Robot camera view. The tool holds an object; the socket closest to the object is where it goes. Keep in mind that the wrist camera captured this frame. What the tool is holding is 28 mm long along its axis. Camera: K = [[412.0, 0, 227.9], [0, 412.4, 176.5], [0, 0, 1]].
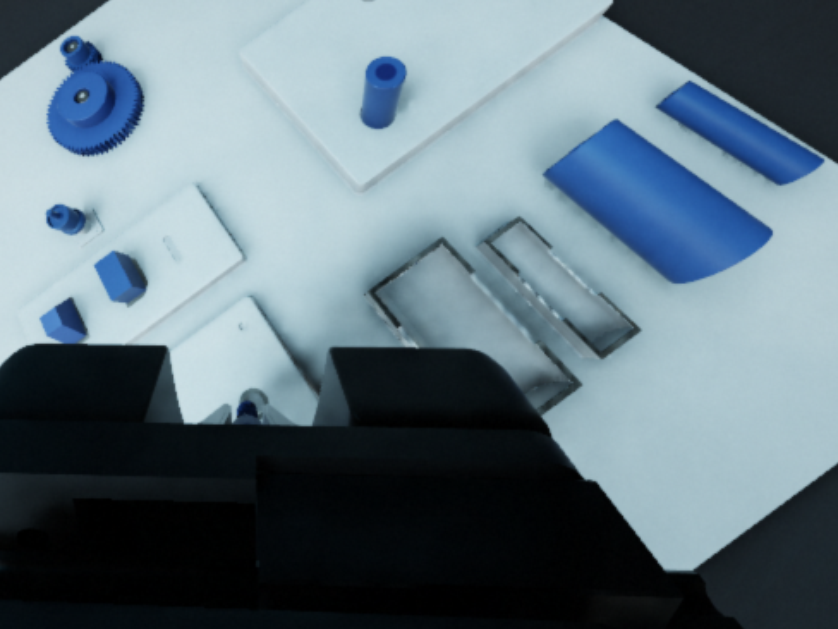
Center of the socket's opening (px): x=253, y=404
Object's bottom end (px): x=247, y=411
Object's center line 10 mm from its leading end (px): x=246, y=421
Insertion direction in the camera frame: [0.24, 0.33, 0.91]
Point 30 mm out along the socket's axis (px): x=238, y=418
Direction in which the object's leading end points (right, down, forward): [0.05, 0.17, 0.98]
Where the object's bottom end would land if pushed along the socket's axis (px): x=254, y=405
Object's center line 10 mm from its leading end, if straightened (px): x=241, y=416
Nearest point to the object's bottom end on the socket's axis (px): x=246, y=410
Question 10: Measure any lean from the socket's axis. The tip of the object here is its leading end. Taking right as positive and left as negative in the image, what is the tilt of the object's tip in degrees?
-11°
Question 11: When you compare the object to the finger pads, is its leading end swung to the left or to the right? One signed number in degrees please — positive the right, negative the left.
1
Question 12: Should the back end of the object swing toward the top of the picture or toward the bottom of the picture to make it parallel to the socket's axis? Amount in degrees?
Up, 10°
